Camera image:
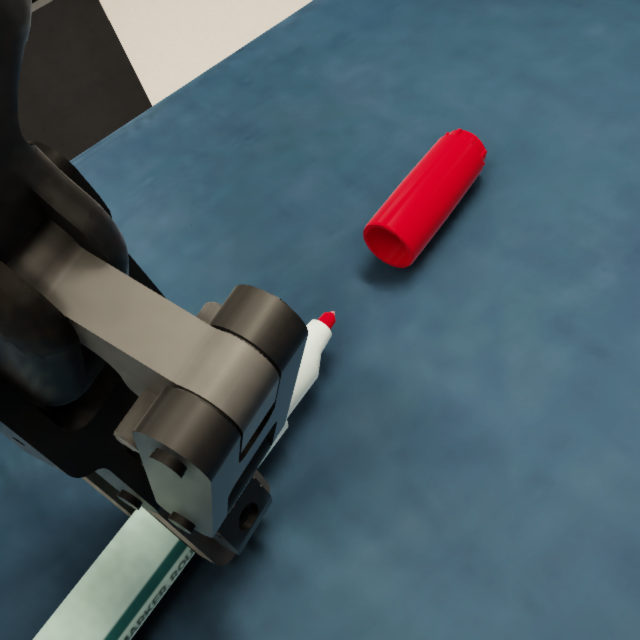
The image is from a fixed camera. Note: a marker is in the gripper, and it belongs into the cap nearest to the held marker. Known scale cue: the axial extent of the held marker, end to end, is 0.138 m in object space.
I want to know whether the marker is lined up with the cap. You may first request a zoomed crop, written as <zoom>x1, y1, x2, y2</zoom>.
<zoom>270, 150, 460, 340</zoom>
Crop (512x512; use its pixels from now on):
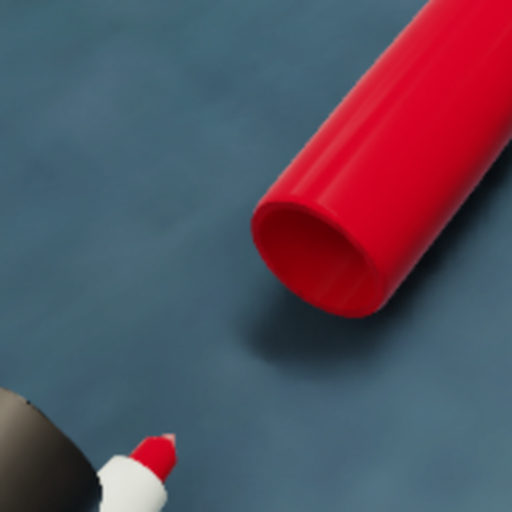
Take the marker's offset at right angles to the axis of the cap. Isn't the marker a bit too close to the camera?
Yes
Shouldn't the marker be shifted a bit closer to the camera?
No
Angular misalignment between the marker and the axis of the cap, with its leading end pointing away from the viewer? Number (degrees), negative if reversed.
1.5
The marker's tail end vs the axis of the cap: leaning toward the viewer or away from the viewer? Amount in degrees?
toward, 1.5°
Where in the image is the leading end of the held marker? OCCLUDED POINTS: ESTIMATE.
[173, 434]
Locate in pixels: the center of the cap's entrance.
[316, 259]
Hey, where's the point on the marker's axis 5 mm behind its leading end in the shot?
[146, 470]
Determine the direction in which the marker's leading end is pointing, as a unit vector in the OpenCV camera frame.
[0.55, -0.71, 0.45]
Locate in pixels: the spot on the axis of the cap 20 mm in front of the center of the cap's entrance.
[210, 392]
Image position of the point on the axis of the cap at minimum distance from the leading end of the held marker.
[170, 443]
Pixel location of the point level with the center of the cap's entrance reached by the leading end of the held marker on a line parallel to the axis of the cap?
[320, 250]
